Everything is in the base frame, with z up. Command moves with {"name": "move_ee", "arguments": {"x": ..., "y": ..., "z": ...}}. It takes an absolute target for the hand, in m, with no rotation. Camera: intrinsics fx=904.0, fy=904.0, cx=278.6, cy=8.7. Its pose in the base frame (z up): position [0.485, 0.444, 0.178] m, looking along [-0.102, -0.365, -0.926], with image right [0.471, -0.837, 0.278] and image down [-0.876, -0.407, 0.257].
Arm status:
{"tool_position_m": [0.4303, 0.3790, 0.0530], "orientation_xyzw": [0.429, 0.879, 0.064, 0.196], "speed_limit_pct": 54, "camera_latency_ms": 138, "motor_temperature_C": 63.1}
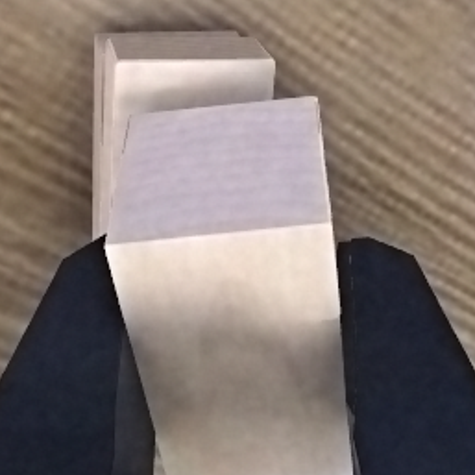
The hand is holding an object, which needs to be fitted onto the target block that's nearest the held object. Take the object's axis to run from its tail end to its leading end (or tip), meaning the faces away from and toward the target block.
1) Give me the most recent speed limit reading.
54%
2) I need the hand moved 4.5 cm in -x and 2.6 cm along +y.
{"name": "move_ee", "arguments": {"x": 0.3853, "y": 0.4050, "z": 0.0530}}
